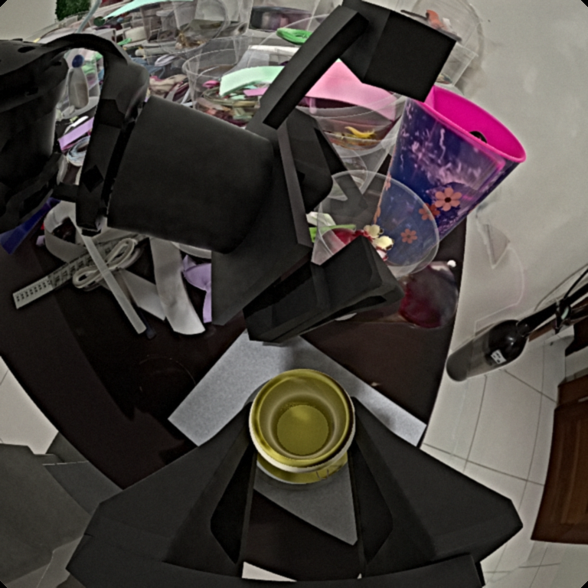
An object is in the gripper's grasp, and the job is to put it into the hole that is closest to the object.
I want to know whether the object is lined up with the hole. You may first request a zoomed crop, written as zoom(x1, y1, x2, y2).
zoom(210, 338, 460, 588)
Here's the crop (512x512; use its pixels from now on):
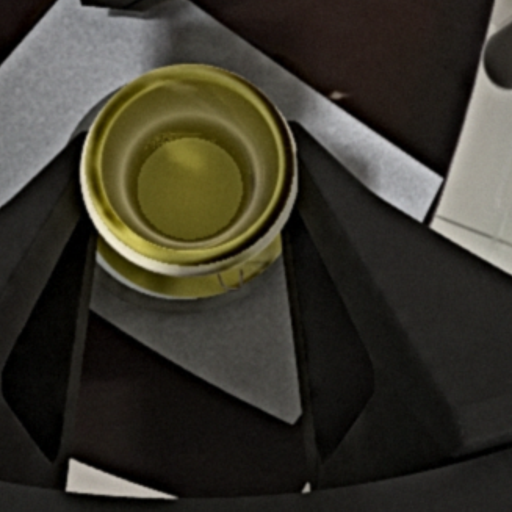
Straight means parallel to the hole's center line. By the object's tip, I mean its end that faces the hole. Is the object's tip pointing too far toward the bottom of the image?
Yes
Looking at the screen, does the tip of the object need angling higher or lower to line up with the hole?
Higher
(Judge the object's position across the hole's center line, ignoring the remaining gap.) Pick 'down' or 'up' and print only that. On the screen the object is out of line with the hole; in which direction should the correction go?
down
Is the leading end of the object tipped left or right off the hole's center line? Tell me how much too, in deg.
Right, 10°
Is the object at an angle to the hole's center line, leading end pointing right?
Yes
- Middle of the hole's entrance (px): (184, 193)
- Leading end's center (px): (189, 189)
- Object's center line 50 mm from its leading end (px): (186, 171)
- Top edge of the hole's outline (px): (183, 86)
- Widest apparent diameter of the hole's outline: 218 px
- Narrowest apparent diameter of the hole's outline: 211 px
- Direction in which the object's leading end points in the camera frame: [0.04, 0.52, 0.85]
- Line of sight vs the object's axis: 4°
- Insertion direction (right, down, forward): [-0.14, 0.46, 0.88]
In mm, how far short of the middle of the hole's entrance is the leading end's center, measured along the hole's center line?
Can't tell exactly from nearly end-on: about 0 to 14 mm. A look from the side would settle it.
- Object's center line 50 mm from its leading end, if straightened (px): (239, 188)
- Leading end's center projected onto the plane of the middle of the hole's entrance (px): (186, 189)
